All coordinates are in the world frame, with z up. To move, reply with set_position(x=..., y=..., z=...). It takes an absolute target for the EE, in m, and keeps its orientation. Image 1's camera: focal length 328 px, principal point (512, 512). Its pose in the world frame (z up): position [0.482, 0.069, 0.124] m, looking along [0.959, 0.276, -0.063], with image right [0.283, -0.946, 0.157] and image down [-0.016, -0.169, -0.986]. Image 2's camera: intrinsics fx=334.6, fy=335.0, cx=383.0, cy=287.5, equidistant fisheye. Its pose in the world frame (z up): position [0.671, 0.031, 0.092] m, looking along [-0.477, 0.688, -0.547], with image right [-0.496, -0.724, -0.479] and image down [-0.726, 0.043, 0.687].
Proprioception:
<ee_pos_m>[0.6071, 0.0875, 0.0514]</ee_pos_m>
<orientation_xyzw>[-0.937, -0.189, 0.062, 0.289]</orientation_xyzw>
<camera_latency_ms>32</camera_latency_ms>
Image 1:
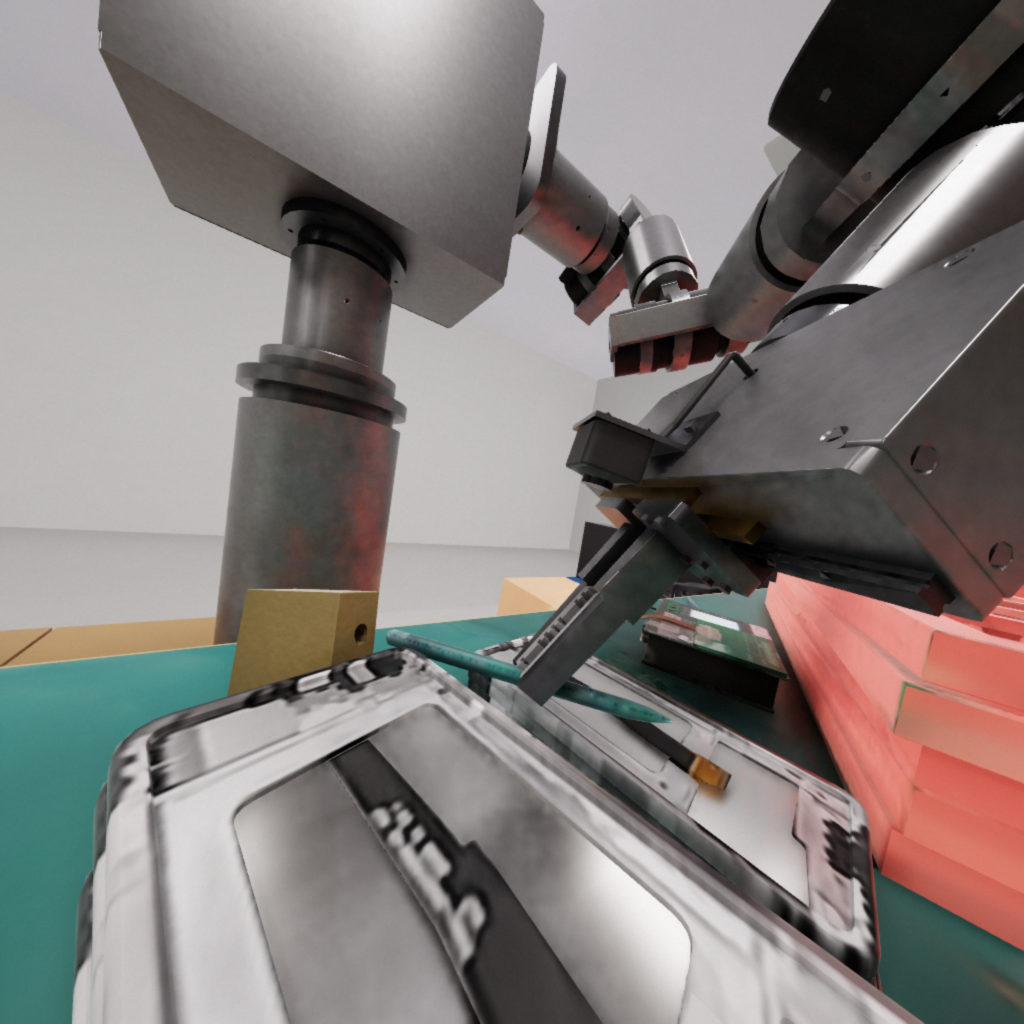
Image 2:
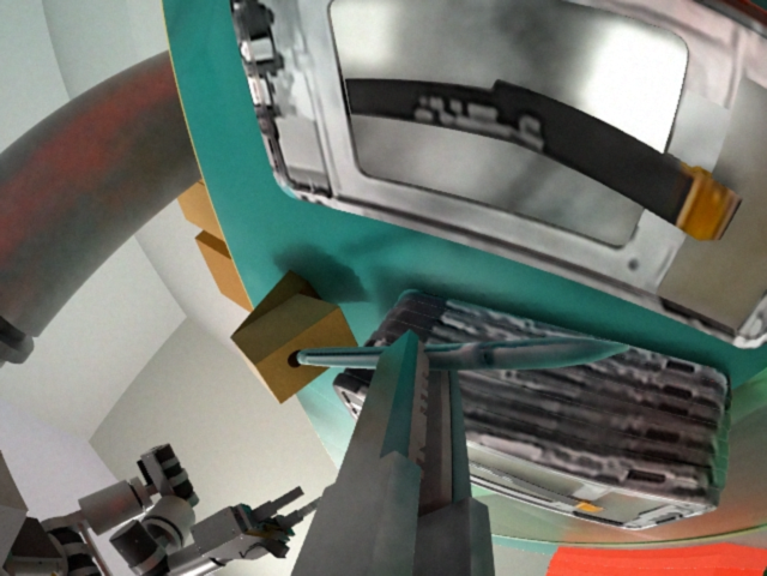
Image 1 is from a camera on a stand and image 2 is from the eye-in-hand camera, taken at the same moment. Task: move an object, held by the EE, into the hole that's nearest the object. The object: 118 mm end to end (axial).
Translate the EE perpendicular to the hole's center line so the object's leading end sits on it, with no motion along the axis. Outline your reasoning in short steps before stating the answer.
Now at [0.6071, 0.0875, 0.0514]
Move by [-0.0044, 0.0004, 0.0018]
x: 0.6071 - 0.0044 = 0.6027
y: 0.0875 + 0.0004 = 0.0879
z: 0.0514 + 0.0018 = 0.0532
So: set_position(x=0.6027, y=0.0879, z=0.0532)
